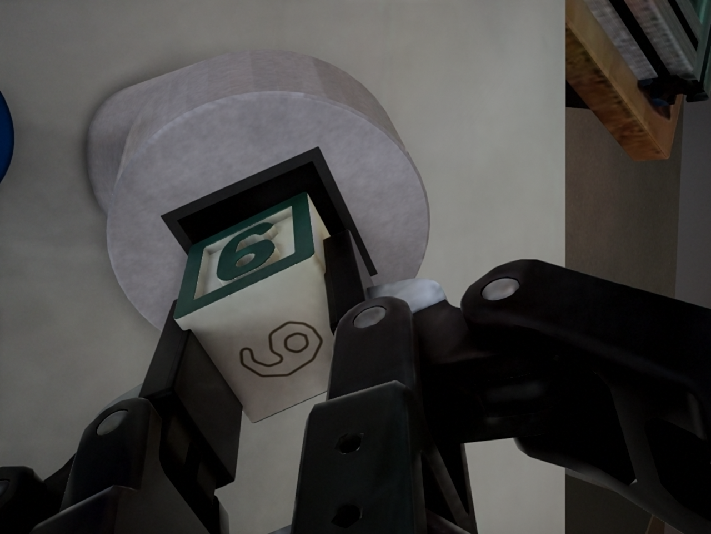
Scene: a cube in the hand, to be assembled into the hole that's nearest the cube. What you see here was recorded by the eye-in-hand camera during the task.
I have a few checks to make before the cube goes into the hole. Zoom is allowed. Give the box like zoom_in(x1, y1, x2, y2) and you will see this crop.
zoom_in(100, 140, 460, 500)
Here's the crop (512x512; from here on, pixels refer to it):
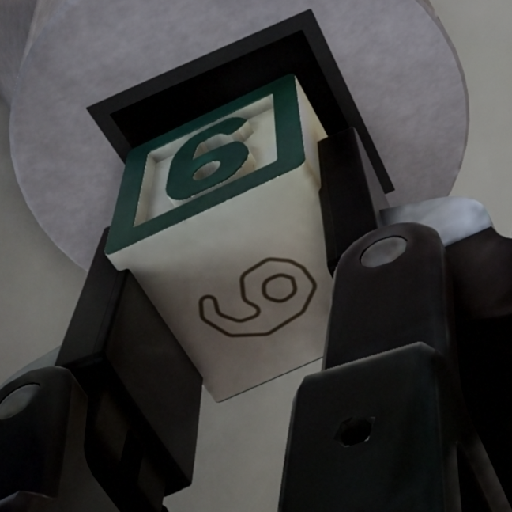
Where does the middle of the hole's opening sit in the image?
(250, 151)
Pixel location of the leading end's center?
(254, 184)
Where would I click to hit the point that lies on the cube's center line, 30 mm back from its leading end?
(257, 292)
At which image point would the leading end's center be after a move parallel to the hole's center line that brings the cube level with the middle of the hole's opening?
(252, 171)
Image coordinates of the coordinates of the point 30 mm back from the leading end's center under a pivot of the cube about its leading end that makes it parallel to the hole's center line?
(271, 311)
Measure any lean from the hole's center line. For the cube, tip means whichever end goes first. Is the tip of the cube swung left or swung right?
It's swung right.
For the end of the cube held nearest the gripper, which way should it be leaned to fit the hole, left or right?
right
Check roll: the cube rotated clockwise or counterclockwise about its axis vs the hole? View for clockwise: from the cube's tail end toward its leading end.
counterclockwise
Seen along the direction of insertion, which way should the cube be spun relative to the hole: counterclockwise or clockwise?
It should be spun clockwise.
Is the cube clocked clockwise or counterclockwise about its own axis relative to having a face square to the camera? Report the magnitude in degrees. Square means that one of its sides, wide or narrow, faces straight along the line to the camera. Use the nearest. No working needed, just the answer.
counterclockwise, 26°
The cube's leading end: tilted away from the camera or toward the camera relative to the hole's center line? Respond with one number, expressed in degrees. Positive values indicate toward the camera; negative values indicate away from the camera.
-7
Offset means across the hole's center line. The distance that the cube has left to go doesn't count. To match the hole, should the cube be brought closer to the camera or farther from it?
Closer
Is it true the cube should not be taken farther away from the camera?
Yes
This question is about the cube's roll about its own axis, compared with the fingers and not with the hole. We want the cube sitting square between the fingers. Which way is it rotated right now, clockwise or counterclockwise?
Right now it's rotated counterclockwise, by 2°.
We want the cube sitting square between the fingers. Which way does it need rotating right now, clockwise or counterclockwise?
It needs rotating clockwise, by 2°.
